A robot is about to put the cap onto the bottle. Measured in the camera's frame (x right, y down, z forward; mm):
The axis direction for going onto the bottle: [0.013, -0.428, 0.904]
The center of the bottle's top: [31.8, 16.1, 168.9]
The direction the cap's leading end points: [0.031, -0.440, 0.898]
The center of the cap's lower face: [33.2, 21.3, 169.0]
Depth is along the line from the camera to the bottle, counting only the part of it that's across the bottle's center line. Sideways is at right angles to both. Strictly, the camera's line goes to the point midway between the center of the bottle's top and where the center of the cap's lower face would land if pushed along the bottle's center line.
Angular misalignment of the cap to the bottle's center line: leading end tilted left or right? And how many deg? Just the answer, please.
Right, 1°
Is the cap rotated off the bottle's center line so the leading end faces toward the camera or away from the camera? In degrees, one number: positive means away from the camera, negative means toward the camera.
0
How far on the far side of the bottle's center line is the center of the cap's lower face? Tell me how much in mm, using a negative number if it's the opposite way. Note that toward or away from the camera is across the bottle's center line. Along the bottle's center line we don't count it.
4.9
